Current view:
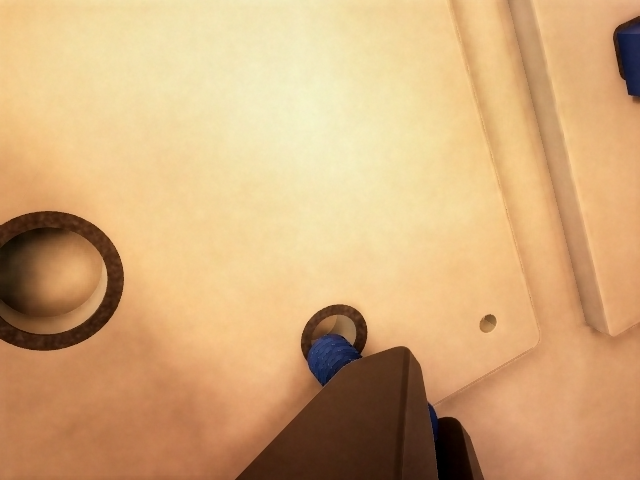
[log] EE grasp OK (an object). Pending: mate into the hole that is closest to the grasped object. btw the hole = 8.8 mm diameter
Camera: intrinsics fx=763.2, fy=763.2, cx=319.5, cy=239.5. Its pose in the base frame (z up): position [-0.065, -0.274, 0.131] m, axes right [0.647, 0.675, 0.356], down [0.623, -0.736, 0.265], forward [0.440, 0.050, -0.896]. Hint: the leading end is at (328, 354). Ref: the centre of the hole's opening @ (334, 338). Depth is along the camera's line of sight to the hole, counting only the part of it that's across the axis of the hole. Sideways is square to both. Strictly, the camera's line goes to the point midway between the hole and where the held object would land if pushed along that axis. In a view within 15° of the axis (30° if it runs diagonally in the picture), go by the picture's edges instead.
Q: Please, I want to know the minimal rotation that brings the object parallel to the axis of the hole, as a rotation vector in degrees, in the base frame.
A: [-1, -1, 0]

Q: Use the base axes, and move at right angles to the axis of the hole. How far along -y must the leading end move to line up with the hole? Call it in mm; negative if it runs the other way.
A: -2.8

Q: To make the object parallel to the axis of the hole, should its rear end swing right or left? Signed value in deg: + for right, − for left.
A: 1

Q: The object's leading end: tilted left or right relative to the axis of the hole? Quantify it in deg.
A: right, 1°

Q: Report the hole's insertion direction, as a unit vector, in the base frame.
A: [0.00, 0.00, -1.00]

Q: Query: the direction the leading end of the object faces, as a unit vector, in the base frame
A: [-0.01, 0.02, -1.00]

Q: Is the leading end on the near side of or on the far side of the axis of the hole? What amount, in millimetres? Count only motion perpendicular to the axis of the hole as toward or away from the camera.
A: far side, 0.1 mm
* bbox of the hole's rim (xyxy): [311, 315, 357, 361]
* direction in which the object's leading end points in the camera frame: [-0.35, -0.29, 0.89]
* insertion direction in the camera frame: [-0.36, -0.26, 0.90]
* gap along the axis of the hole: 2.3 mm
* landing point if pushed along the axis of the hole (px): (323, 349)
